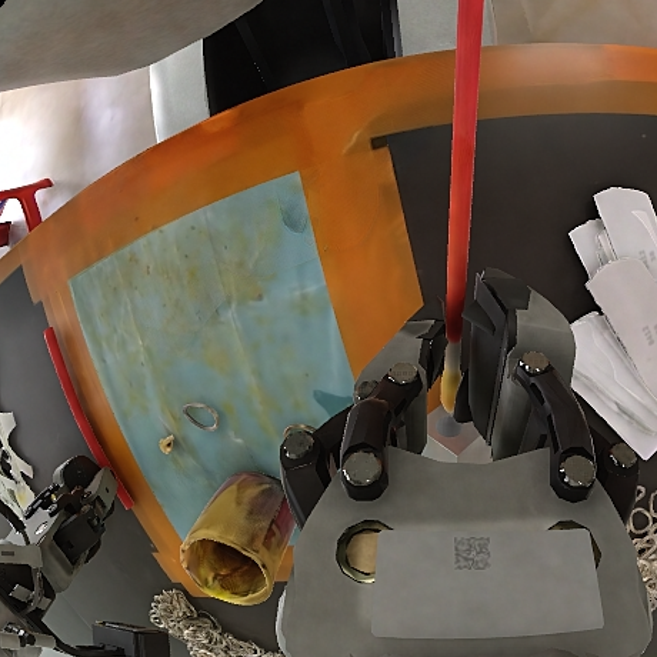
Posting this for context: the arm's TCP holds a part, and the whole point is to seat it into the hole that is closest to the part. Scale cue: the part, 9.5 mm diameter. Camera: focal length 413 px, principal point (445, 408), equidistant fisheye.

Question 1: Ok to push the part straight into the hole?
Not yet. Swing the part's rear end 6° further from the camera, pivoting on its leading end. Move the part 3.4 mm nearer to the camera. Then slide it straight in.
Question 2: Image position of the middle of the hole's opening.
(449, 426)
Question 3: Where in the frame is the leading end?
(450, 413)
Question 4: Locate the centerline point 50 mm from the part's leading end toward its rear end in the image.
(454, 336)
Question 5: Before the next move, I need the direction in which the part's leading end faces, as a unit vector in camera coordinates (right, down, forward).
[-0.02, 0.61, 0.80]
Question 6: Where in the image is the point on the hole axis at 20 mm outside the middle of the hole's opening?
(450, 397)
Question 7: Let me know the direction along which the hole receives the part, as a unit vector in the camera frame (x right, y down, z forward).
[-0.02, 0.69, 0.73]
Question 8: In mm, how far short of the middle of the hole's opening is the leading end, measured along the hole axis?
5.8 mm
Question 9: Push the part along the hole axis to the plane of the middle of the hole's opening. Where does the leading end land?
(449, 421)
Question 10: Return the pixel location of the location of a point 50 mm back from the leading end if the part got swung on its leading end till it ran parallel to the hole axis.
(453, 327)
